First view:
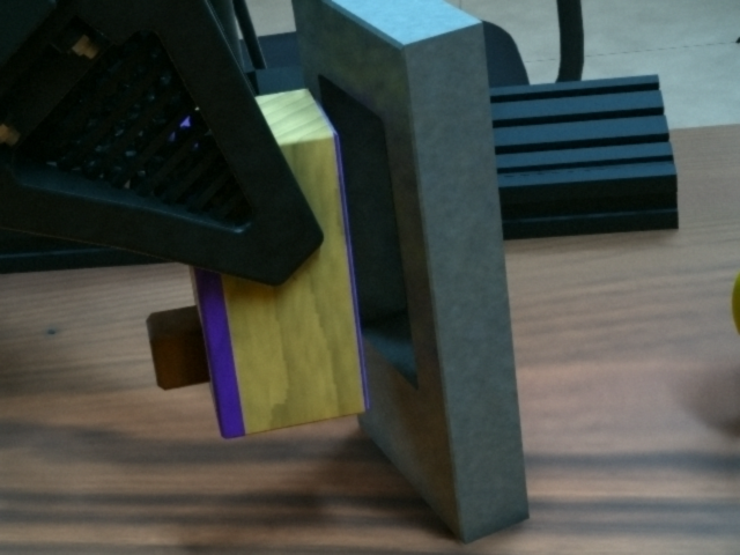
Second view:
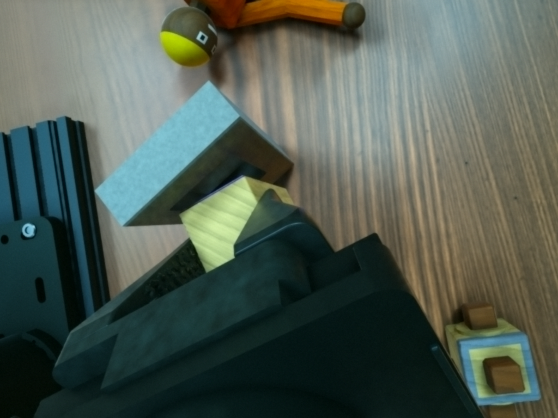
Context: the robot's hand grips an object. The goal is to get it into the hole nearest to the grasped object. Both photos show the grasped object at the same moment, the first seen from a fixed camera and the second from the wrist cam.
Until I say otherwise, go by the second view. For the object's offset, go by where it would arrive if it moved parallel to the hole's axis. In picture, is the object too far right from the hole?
Yes

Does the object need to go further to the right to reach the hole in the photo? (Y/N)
N

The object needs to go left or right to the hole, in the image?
Left

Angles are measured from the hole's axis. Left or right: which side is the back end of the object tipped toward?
Left

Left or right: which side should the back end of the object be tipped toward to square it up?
Right

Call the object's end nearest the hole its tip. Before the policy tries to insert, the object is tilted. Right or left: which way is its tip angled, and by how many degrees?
Right, 13 degrees
